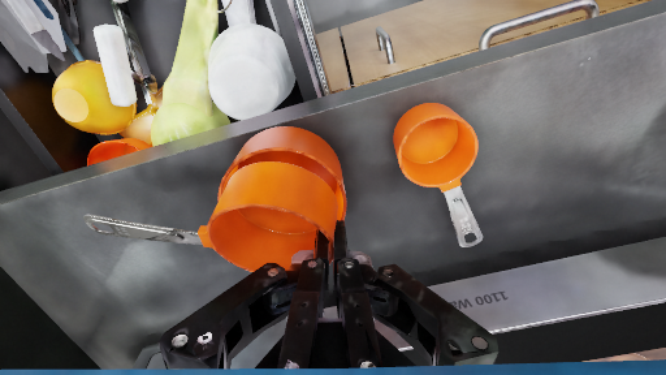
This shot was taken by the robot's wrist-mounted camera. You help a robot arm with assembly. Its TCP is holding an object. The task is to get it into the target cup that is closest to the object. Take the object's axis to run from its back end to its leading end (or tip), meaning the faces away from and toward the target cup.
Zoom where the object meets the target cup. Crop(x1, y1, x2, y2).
crop(200, 70, 480, 350)
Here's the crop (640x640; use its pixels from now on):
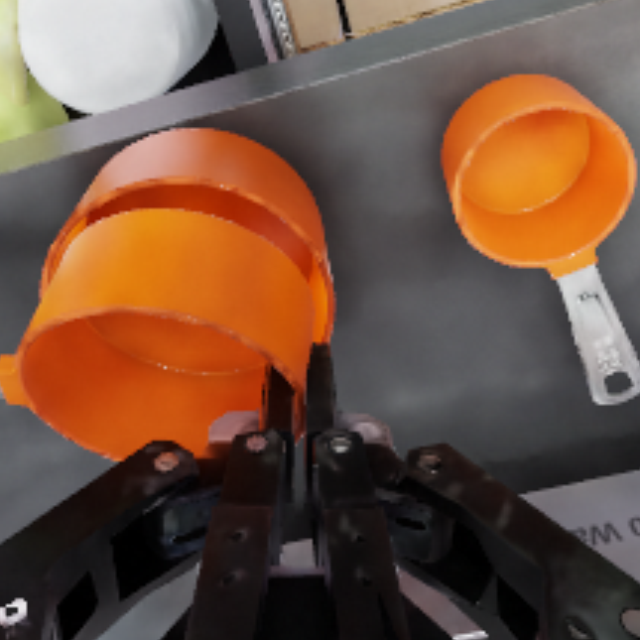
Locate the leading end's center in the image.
[188, 298]
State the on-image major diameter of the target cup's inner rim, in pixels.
280
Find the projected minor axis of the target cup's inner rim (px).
230
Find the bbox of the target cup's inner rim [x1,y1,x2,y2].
[48, 186, 325, 418]
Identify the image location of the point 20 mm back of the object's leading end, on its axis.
[173, 356]
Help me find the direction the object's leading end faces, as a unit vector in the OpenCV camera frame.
[0.10, -0.74, 0.67]
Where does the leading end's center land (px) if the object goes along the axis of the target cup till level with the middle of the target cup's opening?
[194, 269]
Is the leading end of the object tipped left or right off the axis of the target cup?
Right
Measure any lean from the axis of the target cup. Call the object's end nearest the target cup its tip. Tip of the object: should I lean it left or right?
Left.
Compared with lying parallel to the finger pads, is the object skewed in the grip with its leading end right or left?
Right
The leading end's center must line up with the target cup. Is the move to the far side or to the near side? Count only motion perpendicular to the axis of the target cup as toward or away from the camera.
Far side
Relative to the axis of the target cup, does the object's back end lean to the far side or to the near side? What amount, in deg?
19° to the far side
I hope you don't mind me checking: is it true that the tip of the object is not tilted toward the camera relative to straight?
No
